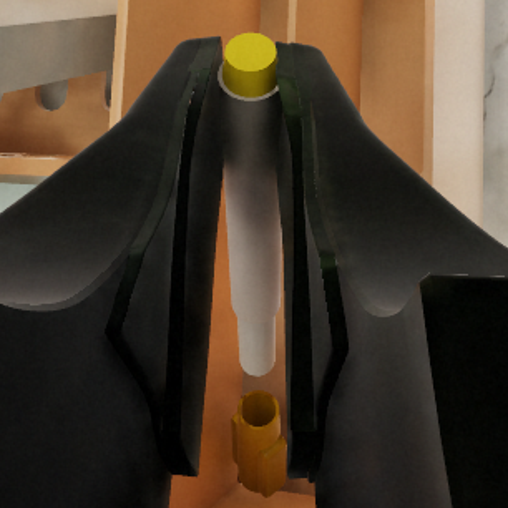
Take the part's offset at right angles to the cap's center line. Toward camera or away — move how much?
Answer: 3 mm away from the camera.

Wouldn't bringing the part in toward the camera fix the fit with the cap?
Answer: No

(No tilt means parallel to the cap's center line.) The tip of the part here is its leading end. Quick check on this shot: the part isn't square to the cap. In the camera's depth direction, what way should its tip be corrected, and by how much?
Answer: Toward the camera, 9°
